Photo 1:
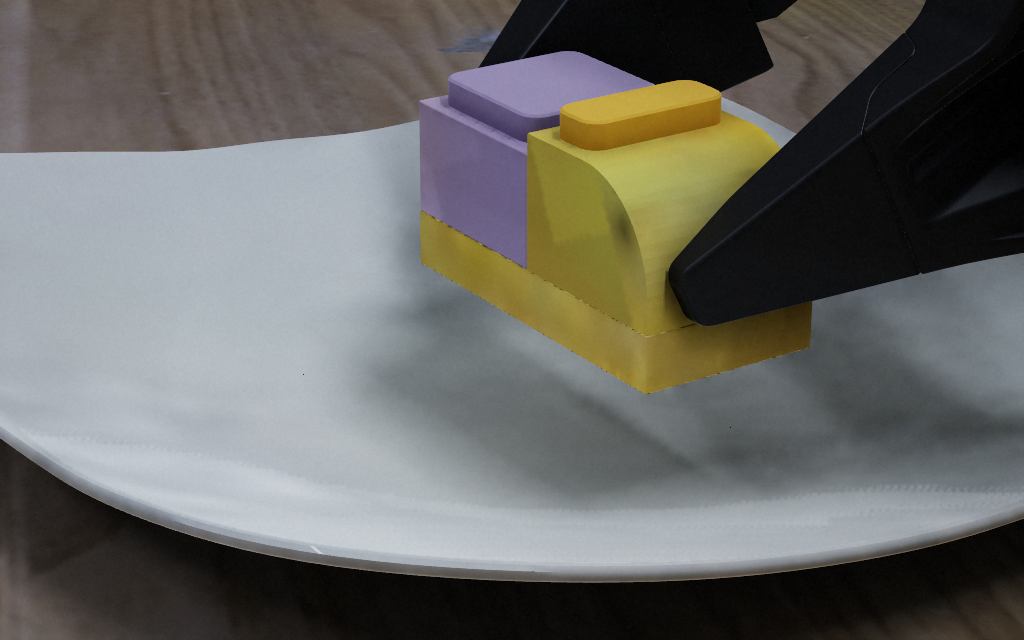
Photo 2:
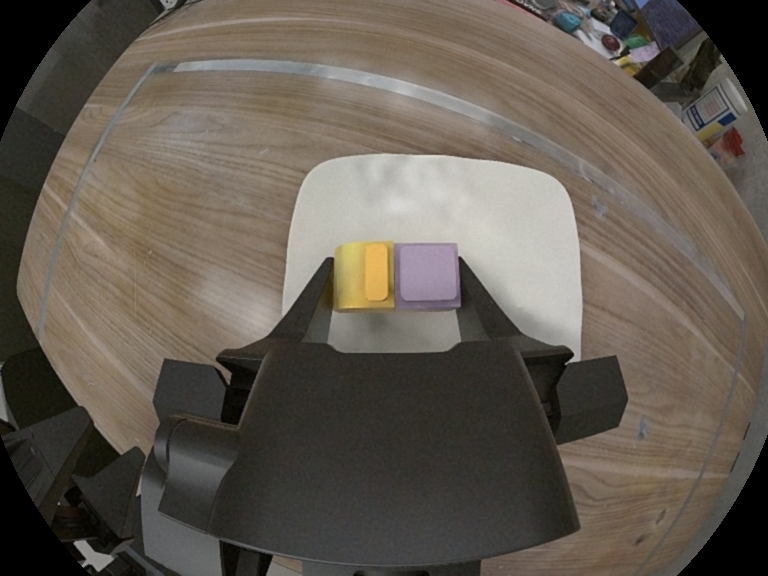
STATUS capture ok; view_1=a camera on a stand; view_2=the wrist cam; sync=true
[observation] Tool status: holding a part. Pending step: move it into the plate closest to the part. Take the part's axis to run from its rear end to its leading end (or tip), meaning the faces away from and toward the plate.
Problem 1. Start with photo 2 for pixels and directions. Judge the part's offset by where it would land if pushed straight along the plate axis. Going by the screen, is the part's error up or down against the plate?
The error is up on the screen.
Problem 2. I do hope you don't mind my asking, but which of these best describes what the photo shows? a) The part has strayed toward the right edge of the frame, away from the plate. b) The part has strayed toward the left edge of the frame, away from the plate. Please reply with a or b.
b
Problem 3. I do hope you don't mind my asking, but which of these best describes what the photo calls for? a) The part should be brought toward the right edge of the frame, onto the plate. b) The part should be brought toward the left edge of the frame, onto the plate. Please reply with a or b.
a
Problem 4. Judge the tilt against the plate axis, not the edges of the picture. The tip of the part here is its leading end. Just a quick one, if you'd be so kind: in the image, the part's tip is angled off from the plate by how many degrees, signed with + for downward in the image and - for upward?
+4°
